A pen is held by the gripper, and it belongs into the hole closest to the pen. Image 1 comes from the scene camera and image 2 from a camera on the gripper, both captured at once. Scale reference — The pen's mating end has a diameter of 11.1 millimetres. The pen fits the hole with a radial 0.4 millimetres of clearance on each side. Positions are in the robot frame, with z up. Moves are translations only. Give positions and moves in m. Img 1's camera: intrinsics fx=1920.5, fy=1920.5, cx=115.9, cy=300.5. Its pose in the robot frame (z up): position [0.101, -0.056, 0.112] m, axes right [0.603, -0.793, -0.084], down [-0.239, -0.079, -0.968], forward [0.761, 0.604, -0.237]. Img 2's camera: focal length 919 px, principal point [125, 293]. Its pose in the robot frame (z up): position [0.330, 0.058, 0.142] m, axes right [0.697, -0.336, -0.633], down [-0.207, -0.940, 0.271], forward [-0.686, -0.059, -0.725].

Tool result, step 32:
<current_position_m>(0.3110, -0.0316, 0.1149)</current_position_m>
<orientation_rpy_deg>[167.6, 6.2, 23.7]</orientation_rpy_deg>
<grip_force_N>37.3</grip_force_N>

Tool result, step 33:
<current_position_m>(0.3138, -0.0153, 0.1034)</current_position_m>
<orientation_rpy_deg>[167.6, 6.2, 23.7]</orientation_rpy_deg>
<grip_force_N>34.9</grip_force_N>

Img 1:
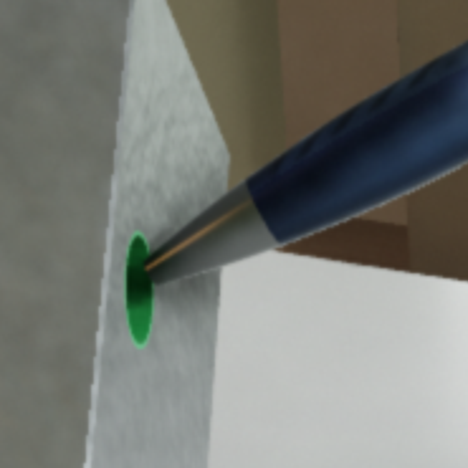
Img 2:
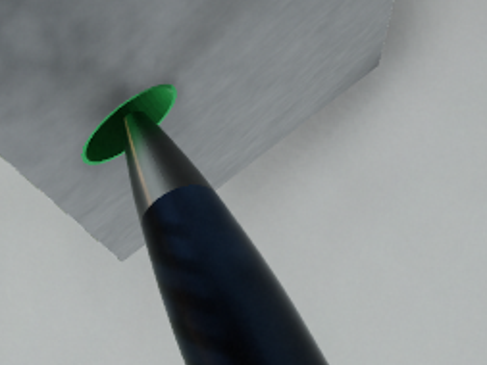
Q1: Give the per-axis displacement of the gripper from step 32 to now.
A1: (0.0028, 0.0163, -0.0115)
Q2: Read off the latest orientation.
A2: [167.6, 6.2, 23.7]
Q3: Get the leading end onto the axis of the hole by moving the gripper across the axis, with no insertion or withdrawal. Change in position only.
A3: (-0.0017, -0.0007, -0.0014)
